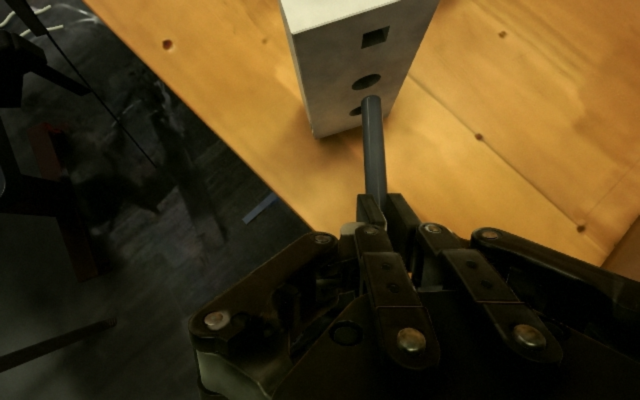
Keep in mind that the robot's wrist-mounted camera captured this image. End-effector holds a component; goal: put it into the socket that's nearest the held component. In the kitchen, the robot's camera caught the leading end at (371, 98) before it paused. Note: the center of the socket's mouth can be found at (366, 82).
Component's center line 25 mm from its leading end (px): (373, 140)
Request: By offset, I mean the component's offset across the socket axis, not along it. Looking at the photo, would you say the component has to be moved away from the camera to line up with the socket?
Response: Yes
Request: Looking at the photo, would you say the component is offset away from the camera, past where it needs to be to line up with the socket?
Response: No
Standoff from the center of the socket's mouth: 11 mm
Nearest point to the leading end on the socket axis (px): (372, 100)
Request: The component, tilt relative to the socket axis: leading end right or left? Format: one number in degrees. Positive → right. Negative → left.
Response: 13
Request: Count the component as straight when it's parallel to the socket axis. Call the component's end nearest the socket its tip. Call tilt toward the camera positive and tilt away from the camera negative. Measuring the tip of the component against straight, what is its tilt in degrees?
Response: -12°
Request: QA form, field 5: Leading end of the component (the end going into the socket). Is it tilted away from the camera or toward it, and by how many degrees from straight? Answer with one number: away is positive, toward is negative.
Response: 12°
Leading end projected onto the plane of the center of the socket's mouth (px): (364, 80)
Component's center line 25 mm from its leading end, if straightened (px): (385, 141)
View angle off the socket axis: 68 deg
